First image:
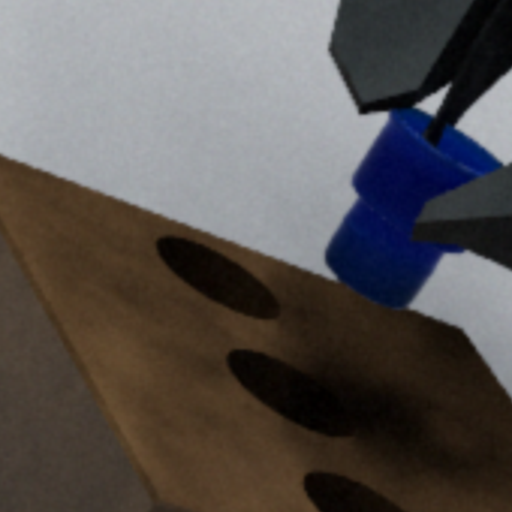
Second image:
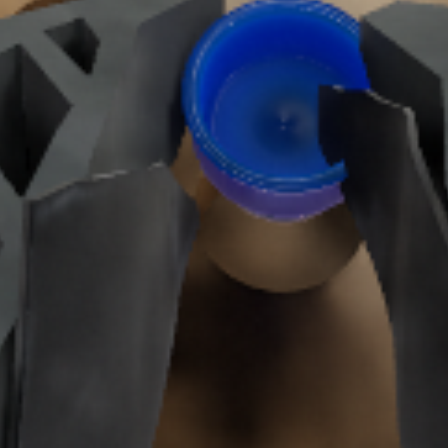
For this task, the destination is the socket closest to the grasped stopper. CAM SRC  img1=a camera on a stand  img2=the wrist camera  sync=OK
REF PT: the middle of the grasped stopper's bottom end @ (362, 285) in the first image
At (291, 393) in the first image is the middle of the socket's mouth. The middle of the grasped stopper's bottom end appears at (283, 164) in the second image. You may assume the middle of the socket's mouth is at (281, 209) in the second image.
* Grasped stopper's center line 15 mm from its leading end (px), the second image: (287, 110)
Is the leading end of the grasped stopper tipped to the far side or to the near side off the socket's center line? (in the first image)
Near side
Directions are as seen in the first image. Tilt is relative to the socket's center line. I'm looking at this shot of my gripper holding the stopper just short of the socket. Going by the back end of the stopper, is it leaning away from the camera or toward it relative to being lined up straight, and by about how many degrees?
Away from the camera, 3°
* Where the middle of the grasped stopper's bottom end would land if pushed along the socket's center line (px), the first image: (295, 392)
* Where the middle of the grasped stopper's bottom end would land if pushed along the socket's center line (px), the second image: (280, 218)
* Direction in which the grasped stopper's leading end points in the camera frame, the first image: [-0.52, 0.82, 0.23]
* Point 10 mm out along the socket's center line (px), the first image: (334, 322)
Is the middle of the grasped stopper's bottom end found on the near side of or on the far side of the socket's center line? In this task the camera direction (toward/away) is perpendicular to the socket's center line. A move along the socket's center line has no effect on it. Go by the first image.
Far side
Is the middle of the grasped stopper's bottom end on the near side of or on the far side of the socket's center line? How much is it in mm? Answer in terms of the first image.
Far side, 0.9 mm
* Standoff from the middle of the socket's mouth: 15.2 mm
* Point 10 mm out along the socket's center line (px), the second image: (283, 174)
